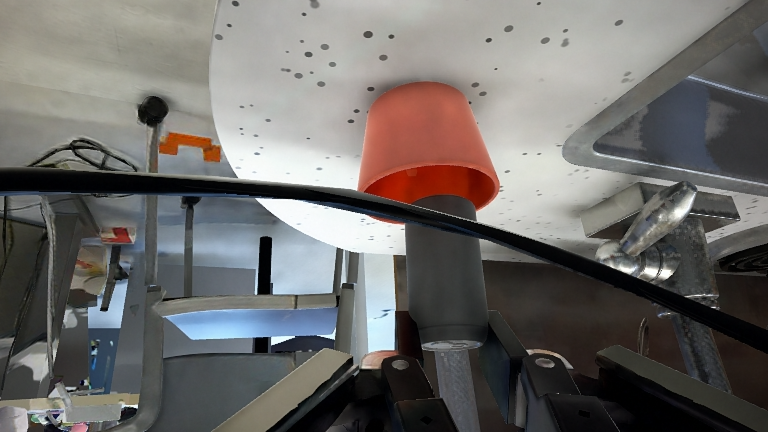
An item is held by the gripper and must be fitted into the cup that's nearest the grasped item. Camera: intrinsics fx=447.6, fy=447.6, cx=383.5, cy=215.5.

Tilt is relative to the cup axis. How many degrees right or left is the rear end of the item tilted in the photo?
2° left.

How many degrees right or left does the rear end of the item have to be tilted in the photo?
2° right.

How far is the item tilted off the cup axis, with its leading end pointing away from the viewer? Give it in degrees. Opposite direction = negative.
3

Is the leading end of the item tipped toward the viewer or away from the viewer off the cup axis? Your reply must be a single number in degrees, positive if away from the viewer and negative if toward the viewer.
3

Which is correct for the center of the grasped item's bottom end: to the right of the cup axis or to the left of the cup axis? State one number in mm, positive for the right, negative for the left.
4

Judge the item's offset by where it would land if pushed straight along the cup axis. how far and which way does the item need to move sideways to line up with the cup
4 mm left

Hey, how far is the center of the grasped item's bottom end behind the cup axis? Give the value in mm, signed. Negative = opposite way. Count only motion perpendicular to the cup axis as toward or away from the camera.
-1

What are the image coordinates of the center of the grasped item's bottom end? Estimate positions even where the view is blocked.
(439, 207)

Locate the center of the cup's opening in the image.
(427, 198)

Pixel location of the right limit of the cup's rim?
(495, 190)

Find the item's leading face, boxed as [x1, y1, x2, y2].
[404, 191, 473, 222]

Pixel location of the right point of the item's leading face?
(473, 204)

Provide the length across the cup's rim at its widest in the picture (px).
134

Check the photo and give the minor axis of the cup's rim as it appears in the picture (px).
57

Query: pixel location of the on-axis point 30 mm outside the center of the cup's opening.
(435, 270)

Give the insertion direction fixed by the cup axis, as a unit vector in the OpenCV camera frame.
[-0.06, -0.92, 0.39]

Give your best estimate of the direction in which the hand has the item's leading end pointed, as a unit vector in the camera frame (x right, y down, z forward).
[-0.02, -0.90, 0.43]

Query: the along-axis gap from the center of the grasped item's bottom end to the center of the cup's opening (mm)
5

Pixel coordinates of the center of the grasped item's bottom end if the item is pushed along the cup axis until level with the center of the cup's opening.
(437, 196)

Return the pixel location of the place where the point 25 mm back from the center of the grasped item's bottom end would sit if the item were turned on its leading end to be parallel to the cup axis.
(446, 268)
